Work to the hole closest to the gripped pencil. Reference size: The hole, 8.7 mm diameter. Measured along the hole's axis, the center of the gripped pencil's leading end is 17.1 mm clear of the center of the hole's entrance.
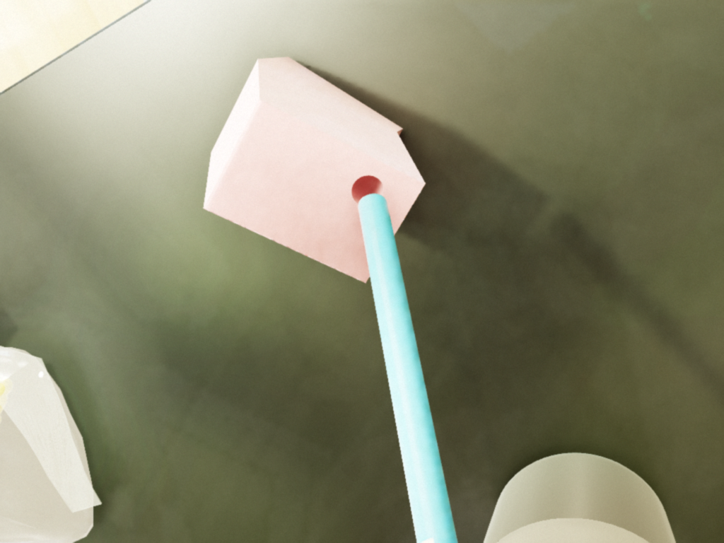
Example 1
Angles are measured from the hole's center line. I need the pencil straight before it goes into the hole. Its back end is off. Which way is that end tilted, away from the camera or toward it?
Away from the camera.
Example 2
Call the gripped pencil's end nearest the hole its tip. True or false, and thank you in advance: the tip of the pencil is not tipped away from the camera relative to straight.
True
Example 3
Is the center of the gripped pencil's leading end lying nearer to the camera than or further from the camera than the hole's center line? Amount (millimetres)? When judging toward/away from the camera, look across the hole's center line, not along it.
3.3 mm nearer
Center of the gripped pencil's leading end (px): [372, 202]
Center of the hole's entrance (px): [367, 190]
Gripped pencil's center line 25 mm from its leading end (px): [386, 279]
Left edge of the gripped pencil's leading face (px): [357, 206]
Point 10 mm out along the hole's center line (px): [372, 204]
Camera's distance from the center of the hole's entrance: 23.2 cm
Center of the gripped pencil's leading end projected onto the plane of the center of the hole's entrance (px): [363, 179]
